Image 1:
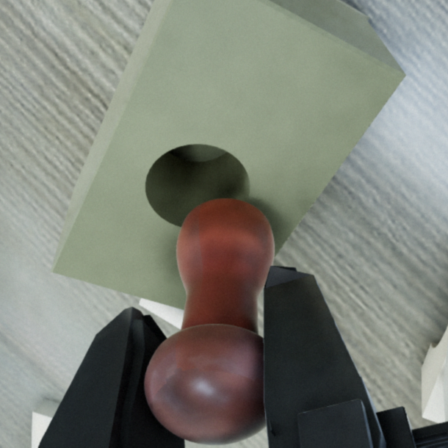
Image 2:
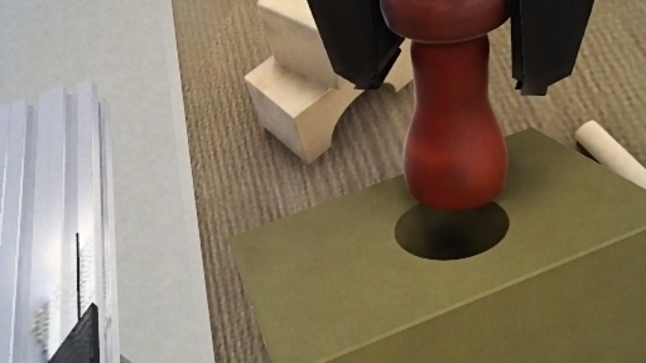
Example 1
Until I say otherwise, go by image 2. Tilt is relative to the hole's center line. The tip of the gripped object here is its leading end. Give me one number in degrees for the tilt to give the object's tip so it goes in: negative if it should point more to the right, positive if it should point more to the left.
-4°
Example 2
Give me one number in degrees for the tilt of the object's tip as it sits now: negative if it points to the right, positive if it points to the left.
+4°
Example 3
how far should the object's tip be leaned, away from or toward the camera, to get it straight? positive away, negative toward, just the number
-3°
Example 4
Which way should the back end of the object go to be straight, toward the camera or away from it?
Away from the camera, by 3°.
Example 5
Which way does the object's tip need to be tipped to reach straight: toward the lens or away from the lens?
Toward the lens, by 3°.
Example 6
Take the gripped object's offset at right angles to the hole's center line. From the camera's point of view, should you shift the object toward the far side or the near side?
The near side
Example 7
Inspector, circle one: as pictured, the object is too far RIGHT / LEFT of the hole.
Right
